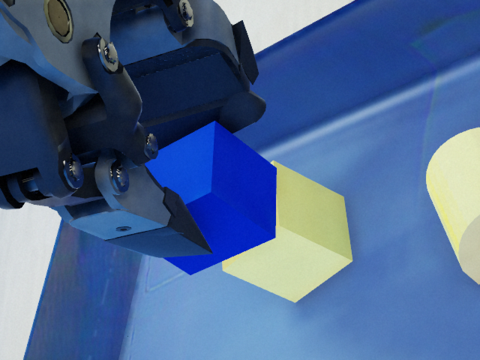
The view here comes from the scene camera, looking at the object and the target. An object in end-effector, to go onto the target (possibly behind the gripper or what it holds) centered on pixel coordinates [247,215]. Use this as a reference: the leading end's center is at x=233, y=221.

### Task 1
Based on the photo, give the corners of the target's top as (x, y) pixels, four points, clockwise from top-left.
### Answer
x=218, y=205, x=273, y=160, x=279, y=225, x=221, y=271

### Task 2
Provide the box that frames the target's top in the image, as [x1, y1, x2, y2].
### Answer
[218, 160, 279, 271]

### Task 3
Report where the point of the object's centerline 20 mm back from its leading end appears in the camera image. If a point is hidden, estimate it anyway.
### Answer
x=191, y=192

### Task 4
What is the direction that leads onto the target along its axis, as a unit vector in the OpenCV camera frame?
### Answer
[0.77, 0.39, 0.50]

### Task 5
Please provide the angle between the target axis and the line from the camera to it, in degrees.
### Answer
59°

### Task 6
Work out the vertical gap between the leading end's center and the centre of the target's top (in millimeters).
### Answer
4 mm

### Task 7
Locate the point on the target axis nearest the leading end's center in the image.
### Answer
x=237, y=210

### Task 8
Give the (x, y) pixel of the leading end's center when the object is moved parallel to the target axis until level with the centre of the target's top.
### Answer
x=243, y=226

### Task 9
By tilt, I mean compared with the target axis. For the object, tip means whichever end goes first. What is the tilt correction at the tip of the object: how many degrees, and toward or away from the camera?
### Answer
7° toward the camera

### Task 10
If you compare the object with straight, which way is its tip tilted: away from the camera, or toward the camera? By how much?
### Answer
Away from the camera, 7 degrees

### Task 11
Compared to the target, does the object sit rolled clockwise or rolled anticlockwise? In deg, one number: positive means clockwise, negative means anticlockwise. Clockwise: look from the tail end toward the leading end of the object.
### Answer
7
